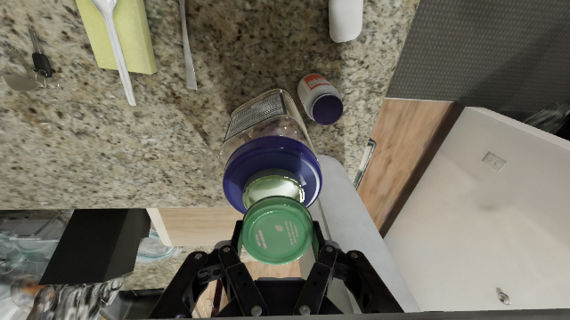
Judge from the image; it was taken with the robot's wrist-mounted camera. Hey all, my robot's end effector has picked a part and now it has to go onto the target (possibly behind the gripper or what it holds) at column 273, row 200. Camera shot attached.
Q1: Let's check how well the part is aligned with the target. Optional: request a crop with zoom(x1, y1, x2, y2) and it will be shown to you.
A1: zoom(200, 160, 340, 300)
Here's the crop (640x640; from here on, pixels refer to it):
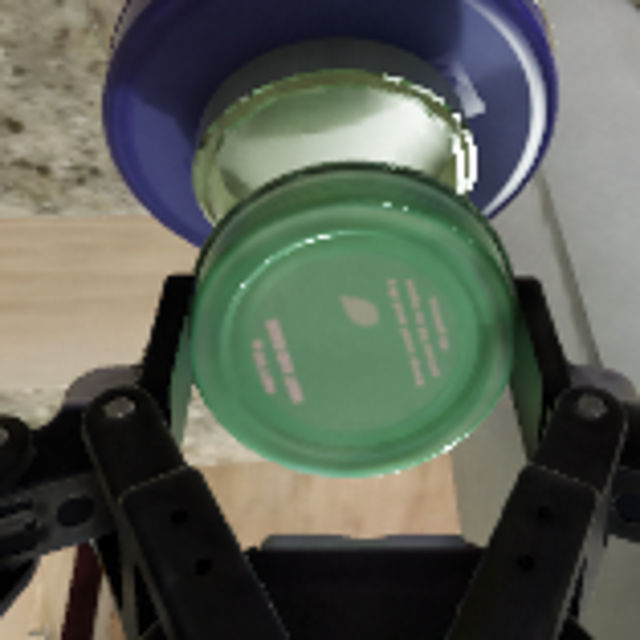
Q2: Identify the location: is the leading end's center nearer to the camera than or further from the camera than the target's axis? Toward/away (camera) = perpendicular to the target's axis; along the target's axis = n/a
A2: Further
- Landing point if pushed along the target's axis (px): (347, 216)
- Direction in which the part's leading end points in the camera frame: [-0.05, -0.28, 0.96]
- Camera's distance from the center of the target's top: 22.0 cm
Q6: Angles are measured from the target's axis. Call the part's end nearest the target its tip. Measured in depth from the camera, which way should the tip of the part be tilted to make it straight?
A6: Toward the camera
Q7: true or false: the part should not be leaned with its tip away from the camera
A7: true
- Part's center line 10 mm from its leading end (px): (354, 333)
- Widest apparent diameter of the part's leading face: 326 px
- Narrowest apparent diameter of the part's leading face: 278 px
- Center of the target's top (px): (336, 183)
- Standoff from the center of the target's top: 2.58 cm
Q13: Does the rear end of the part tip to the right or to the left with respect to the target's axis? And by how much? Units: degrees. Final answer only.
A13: Left, 2°
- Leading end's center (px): (353, 305)
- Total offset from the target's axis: 1.24 cm
